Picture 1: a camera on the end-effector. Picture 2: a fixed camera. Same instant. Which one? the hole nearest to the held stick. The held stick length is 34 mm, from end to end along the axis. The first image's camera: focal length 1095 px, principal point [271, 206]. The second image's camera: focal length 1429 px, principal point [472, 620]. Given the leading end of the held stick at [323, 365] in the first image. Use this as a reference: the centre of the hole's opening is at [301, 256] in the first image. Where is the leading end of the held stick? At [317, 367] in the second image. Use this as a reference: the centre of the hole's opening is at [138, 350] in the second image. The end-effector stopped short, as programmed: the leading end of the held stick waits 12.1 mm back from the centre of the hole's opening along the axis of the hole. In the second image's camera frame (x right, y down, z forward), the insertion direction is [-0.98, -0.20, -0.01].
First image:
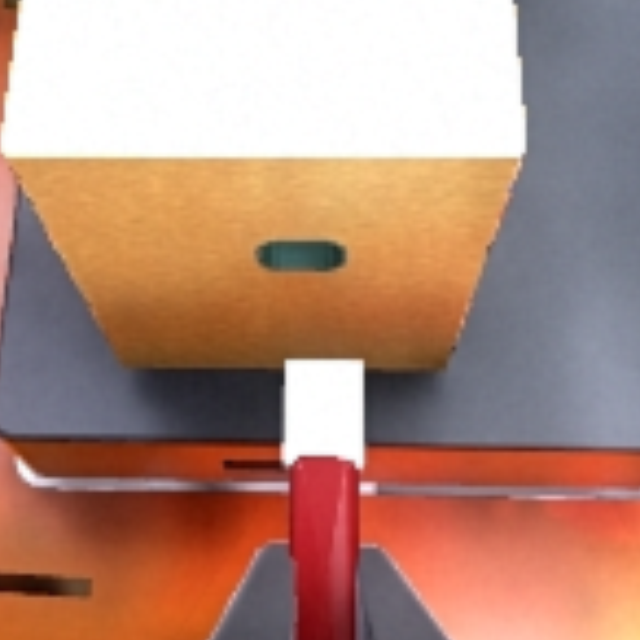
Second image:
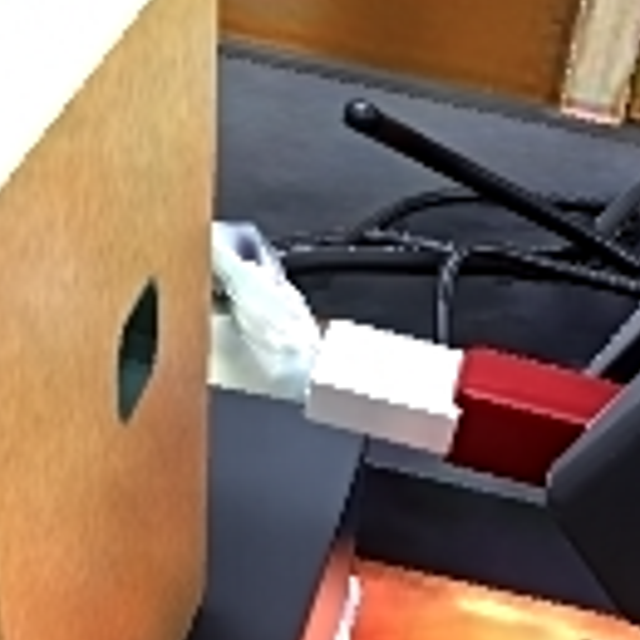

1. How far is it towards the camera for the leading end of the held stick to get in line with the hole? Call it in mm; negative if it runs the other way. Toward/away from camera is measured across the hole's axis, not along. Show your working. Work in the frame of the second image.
The second image: leading end at [317, 367], hole at [138, 350]
The first image: leading end at [323, 365], hole at [301, 256]
Let g be the gap along the axis, d the offset away from the second image's camera, and s the offset downward in the second image
s ≈ -1.3 mm
In the second image it looks 12.2 mm out along the axis: 0.97 g + 0.25 d = 12.2
In the first image it looks 2.4 mm across the axis (right is positive): 0.82 d - 0.57 s = 2.4
Solving: g = 12.1 mm, d = 2.0 mm
=> 2.0
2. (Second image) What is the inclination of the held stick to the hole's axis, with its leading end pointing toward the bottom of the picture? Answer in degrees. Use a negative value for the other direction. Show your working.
Leading end at [317, 367]
10 mm back along its center line: [454, 403]
If it were straight, that would be at [456, 395]
The difference has a component of 7.5 px toward the bottom of the picture
At about 14.3 px/mm, that's 7.5 / 14.3 = 0.5 mm
Its tail end leans asin(0.5 / 10) = 3° that way, so its leading end points toward the top of the picture
=> -3
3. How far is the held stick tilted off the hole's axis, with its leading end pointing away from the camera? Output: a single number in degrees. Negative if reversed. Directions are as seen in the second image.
-2
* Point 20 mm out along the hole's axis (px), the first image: [299, 441]
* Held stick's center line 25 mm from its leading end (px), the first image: [323, 624]
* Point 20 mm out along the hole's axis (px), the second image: [422, 408]
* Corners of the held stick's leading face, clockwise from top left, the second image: [332, 316], [325, 358], [301, 420], [308, 377]
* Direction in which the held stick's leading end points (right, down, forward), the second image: [-0.97, -0.24, -0.05]
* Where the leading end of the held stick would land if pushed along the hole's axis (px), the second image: [149, 333]
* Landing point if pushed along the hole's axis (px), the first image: [323, 256]
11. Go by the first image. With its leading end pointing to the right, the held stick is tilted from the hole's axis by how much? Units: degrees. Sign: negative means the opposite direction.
0
